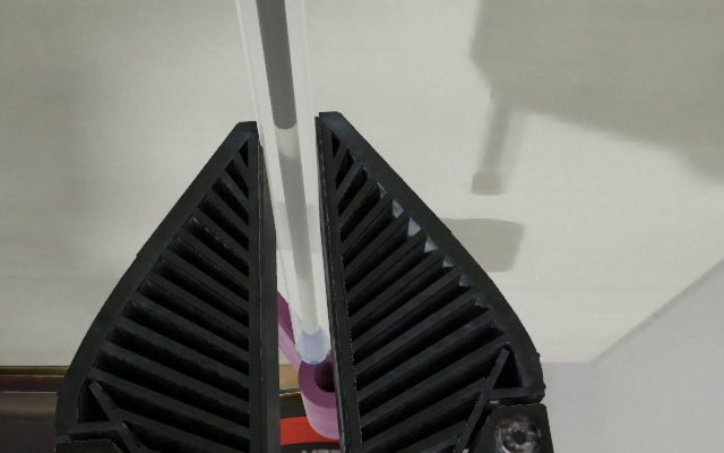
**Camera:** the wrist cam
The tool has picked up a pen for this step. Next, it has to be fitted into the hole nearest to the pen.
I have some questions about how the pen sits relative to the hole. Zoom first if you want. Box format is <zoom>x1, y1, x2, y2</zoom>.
<zoom>270, 290, 400, 420</zoom>
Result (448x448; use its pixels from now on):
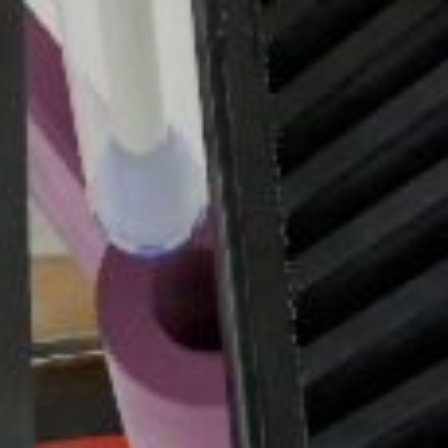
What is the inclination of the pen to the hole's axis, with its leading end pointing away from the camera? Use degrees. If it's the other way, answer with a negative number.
-1
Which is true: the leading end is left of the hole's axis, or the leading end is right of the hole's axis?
left
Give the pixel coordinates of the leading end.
[149, 205]
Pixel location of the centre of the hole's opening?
[211, 291]
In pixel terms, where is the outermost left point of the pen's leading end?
[91, 215]
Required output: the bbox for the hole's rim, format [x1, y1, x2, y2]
[148, 232, 274, 352]
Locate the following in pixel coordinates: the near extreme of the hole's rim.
[221, 352]
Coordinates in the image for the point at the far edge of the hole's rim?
[201, 231]
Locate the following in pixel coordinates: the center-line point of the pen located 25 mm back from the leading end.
[130, 50]
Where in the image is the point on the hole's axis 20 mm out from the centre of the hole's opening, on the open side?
[197, 194]
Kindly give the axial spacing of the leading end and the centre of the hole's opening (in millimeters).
19 mm
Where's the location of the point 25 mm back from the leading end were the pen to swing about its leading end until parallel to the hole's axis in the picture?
[121, 57]
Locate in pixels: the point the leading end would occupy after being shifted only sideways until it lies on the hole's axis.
[198, 201]
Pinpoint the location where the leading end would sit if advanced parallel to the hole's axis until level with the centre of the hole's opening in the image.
[166, 295]
